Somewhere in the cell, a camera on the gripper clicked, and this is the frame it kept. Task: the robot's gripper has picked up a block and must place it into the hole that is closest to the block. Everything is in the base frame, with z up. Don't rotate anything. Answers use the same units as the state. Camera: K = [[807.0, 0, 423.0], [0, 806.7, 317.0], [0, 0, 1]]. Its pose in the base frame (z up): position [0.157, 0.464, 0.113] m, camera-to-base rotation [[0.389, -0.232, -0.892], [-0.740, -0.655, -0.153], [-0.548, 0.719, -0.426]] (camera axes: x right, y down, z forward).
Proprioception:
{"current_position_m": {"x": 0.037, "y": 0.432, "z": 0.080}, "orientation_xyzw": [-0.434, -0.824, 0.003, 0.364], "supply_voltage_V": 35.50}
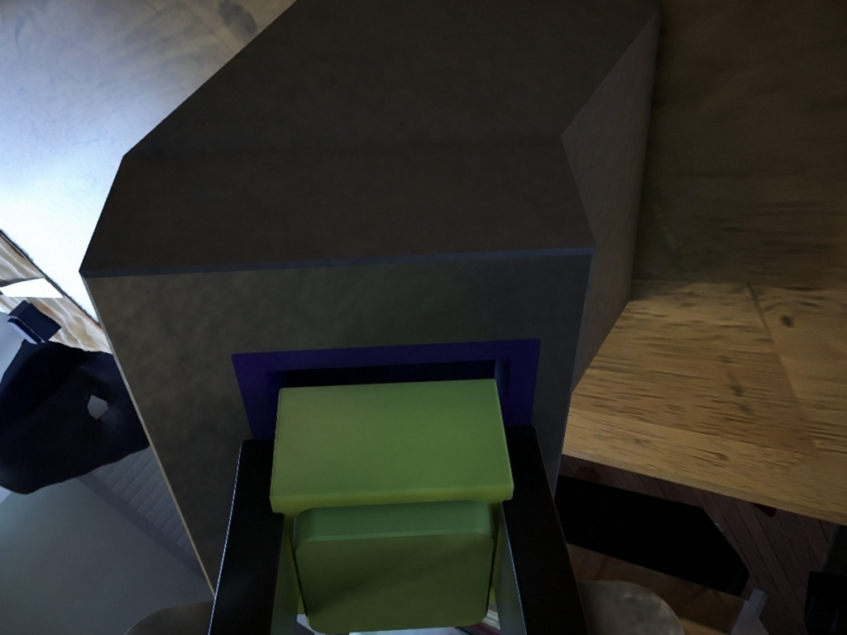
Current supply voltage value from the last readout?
35.50 V
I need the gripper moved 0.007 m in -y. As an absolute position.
{"x": 0.037, "y": 0.425, "z": 0.080}
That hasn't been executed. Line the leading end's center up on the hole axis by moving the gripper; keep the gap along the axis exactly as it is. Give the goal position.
{"x": 0.037, "y": 0.432, "z": 0.080}
